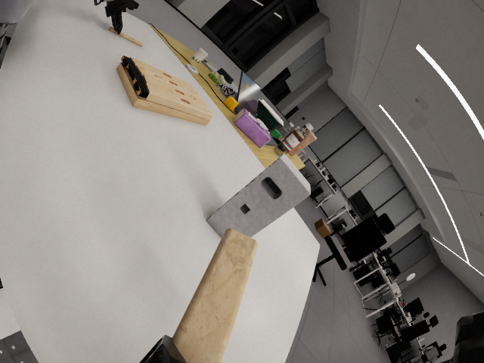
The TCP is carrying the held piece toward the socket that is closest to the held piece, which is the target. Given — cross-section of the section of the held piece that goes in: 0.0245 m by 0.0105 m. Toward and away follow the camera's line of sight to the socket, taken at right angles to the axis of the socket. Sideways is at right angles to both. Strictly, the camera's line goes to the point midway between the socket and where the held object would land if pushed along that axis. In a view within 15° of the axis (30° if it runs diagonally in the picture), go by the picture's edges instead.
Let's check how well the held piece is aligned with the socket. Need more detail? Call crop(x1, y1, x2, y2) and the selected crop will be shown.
crop(150, 133, 380, 363)
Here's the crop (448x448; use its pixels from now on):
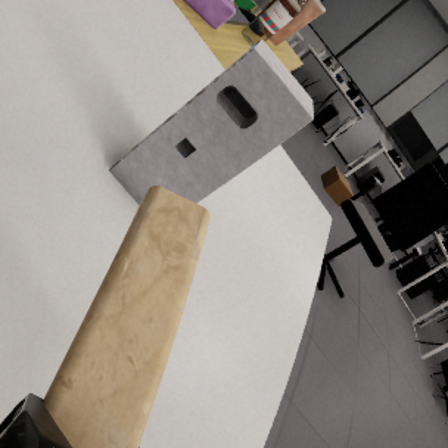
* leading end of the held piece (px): x=178, y=205
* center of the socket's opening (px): x=236, y=107
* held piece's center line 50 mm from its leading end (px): x=133, y=320
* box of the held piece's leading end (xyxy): [145, 184, 211, 225]
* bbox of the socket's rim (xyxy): [212, 82, 261, 132]
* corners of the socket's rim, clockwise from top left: x=212, y=97, x=231, y=82, x=261, y=117, x=242, y=132
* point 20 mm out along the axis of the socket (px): x=231, y=116
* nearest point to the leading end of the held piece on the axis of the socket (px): x=179, y=206
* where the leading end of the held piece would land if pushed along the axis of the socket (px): x=236, y=107
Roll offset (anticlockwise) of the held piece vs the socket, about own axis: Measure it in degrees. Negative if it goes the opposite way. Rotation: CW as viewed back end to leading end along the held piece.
21
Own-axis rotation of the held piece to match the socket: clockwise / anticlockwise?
clockwise
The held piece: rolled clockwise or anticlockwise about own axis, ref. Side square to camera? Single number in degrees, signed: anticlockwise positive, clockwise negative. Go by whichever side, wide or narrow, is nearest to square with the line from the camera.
-8
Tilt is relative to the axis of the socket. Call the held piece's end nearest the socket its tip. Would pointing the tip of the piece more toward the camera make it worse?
Yes
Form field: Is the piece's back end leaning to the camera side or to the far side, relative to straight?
The back end leans 10° to the far side.
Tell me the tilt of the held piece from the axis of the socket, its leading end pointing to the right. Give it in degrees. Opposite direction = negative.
-7
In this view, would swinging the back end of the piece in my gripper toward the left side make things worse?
No
